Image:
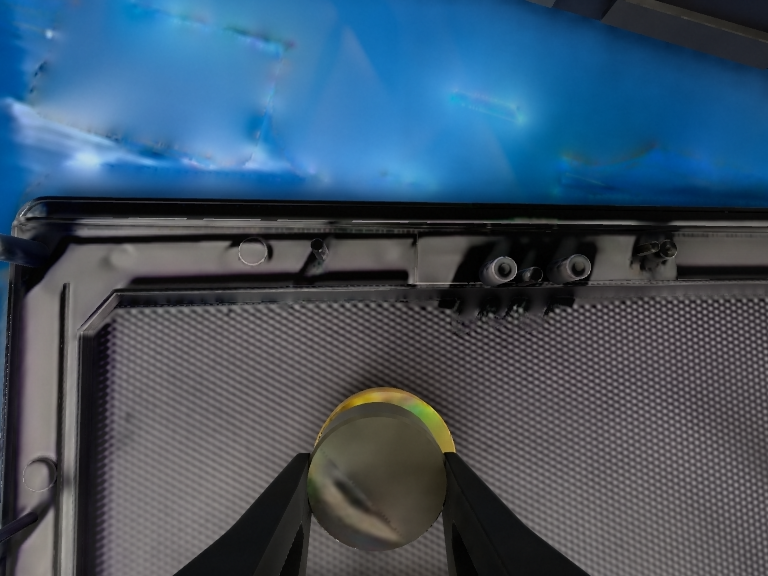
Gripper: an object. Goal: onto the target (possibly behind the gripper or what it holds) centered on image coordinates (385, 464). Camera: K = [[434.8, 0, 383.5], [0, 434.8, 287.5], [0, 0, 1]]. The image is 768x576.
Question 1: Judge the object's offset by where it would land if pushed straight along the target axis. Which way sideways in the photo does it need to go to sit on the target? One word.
right
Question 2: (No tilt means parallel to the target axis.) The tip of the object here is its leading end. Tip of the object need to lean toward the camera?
No
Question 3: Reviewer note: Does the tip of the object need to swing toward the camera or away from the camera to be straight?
The tip needs to swing 8.7° away from the camera.
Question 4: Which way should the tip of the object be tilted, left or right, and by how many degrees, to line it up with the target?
Left, 2.7 degrees
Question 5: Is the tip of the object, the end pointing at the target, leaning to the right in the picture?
Yes
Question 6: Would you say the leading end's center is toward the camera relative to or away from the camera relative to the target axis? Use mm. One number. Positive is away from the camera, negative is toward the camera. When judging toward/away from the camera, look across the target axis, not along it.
-4
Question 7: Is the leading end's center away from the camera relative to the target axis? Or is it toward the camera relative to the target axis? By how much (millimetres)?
Toward, 4 mm
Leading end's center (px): [376, 463]
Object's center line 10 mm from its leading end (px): [377, 484]
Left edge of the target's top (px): [311, 477]
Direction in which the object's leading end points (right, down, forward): [-0.03, -0.08, 1.00]
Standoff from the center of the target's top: 9 mm
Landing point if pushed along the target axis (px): [375, 452]
